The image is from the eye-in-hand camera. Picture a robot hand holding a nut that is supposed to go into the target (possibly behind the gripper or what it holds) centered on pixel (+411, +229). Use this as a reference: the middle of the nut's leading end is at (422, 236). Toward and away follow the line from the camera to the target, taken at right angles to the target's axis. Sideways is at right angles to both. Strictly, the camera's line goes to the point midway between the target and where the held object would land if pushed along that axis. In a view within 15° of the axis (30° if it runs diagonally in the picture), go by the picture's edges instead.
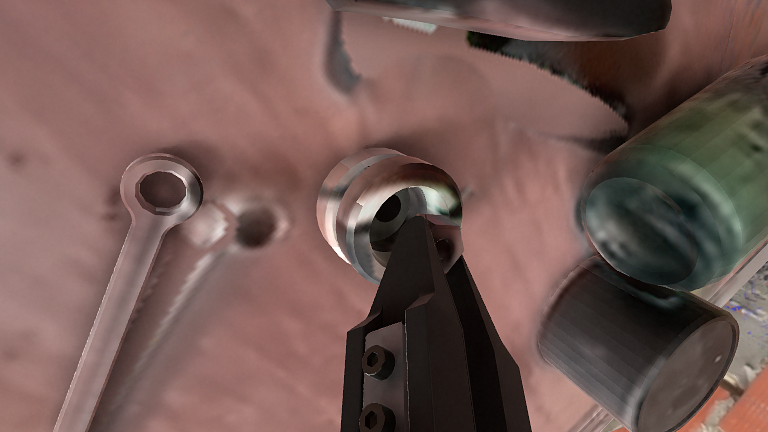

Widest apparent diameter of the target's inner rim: 90 px
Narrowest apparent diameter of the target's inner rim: 71 px
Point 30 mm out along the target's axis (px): (477, 280)
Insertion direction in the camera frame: [-0.44, -0.35, 0.83]

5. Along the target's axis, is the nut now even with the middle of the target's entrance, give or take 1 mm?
No
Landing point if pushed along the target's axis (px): (416, 232)

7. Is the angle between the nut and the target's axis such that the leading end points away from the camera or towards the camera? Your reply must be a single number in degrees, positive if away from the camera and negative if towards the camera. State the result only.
0

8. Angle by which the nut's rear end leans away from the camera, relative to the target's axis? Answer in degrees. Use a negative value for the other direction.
0

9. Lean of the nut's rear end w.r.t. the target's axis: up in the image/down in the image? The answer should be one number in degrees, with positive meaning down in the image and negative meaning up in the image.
-1

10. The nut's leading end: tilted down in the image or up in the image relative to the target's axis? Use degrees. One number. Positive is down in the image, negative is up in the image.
1

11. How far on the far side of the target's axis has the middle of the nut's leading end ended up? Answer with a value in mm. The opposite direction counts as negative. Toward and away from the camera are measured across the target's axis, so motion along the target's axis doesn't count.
1.9

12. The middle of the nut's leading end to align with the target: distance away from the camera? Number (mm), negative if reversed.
-1.9
